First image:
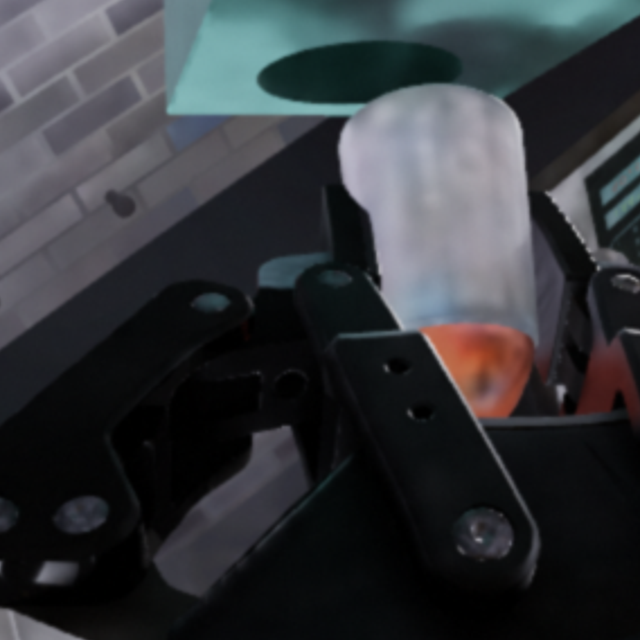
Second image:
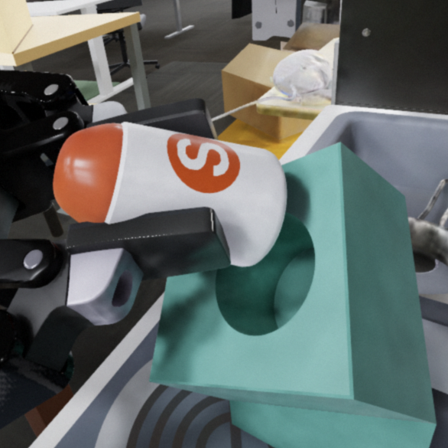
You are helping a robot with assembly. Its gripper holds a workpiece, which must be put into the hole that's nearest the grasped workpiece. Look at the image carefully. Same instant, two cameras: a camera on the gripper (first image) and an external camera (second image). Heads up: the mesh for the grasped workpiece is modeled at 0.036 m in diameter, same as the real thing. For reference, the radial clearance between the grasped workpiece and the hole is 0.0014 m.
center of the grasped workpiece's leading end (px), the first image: (429, 133)
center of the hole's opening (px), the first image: (360, 76)
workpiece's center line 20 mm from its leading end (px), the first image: (438, 223)
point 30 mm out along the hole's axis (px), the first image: (371, 233)
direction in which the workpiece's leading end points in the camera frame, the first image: [0.00, -0.91, 0.42]
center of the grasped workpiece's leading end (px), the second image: (256, 208)
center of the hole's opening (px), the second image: (260, 269)
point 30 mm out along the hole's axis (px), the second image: (187, 234)
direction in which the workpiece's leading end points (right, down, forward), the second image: [0.93, 0.21, 0.30]
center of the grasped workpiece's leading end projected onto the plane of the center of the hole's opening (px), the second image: (275, 220)
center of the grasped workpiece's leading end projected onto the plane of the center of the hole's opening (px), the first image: (425, 87)
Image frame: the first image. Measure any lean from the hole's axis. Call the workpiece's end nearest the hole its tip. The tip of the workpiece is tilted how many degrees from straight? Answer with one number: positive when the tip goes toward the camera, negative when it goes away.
-20°
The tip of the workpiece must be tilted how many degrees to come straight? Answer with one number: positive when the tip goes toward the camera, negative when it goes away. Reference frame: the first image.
+20°
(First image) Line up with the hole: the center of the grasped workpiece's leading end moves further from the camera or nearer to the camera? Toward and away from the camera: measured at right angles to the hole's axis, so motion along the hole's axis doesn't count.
nearer
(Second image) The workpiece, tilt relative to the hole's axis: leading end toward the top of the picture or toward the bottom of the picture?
up
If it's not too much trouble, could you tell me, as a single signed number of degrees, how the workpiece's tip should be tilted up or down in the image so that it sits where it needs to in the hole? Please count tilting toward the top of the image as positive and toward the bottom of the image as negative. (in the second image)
-16°
